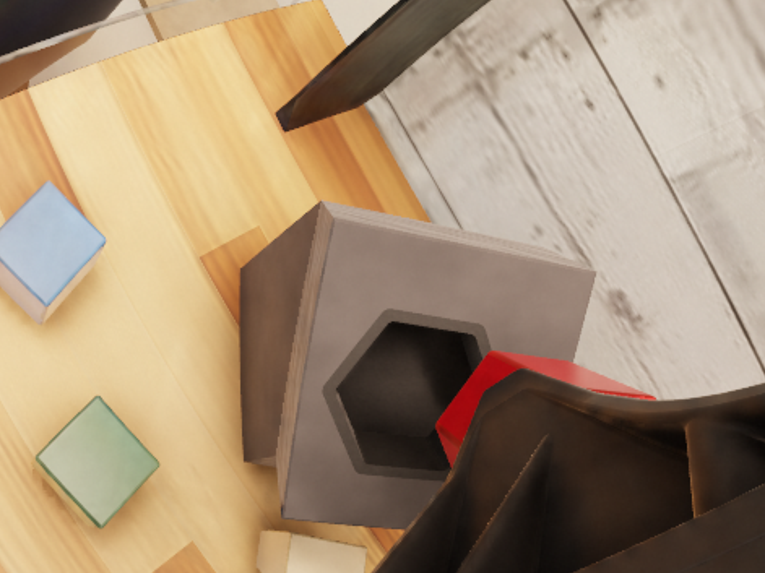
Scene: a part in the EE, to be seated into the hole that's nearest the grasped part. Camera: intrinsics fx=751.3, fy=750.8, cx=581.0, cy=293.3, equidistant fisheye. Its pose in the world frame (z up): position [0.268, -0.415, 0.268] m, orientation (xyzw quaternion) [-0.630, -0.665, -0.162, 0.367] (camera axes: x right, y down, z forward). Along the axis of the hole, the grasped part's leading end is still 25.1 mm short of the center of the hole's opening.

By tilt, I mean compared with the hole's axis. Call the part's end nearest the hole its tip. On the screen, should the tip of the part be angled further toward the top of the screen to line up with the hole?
Yes
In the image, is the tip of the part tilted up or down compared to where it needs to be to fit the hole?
down
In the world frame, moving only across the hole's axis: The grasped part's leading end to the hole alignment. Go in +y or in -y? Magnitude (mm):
17.5 mm -y
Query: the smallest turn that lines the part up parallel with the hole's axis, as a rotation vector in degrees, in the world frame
[3, 7, 0]
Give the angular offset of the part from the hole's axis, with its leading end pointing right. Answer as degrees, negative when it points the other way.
-5
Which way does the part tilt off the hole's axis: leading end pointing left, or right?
Left
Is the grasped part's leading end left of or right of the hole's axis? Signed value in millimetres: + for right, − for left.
+18.9
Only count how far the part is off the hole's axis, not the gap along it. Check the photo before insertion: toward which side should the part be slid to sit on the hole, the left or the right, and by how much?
The left, 18.9 mm
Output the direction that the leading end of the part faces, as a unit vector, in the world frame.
[-0.39, 0.24, -0.89]
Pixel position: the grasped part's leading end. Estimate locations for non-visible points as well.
x=516, y=428
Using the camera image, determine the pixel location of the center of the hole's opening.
x=418, y=399
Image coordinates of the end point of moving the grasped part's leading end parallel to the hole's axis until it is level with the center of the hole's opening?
x=486, y=394
